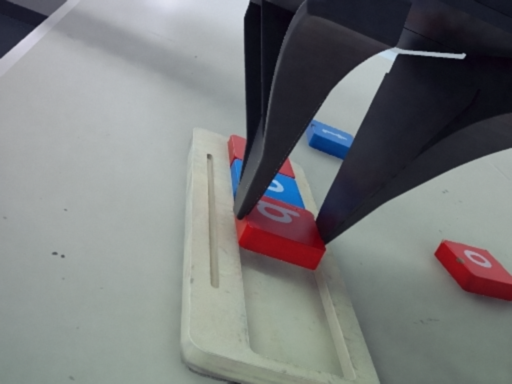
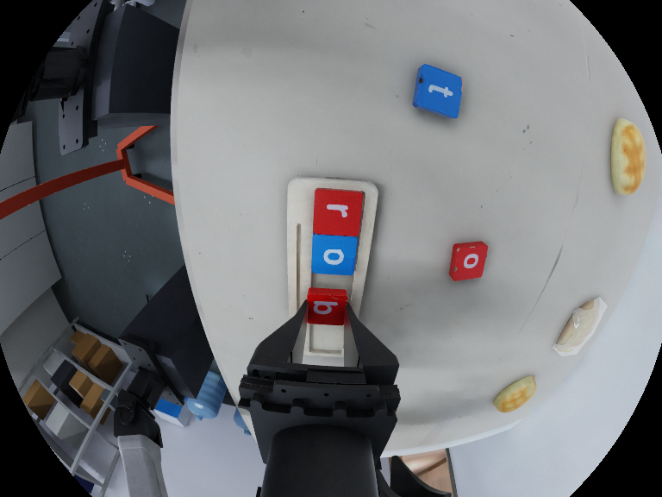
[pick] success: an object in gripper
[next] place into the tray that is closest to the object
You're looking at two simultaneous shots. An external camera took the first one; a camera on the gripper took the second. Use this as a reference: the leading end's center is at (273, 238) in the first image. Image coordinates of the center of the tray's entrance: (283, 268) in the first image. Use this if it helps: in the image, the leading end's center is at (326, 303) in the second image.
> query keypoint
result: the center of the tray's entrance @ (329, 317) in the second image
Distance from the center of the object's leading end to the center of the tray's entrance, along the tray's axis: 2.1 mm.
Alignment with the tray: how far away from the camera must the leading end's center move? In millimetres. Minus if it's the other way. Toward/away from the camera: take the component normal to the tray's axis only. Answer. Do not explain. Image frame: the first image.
-15

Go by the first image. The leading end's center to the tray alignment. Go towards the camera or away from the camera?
towards

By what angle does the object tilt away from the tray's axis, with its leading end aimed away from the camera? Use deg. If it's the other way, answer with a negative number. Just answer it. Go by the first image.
-1

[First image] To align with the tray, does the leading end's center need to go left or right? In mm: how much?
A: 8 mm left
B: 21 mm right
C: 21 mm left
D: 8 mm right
D

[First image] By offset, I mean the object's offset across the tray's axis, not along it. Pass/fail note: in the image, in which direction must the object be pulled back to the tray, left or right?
Right

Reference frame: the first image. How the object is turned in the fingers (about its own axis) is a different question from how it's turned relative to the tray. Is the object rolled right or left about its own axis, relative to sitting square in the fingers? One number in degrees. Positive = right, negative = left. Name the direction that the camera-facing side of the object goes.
1
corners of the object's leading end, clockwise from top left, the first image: (232, 206), (303, 229), (317, 272), (238, 247)
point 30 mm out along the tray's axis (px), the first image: (318, 199)
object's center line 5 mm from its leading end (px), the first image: (278, 227)
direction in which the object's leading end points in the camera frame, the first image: [-0.39, 0.84, 0.37]
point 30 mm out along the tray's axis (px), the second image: (328, 342)
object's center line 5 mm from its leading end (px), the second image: (326, 307)
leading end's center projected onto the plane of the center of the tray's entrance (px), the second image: (326, 302)
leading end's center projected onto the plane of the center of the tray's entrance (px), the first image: (270, 242)
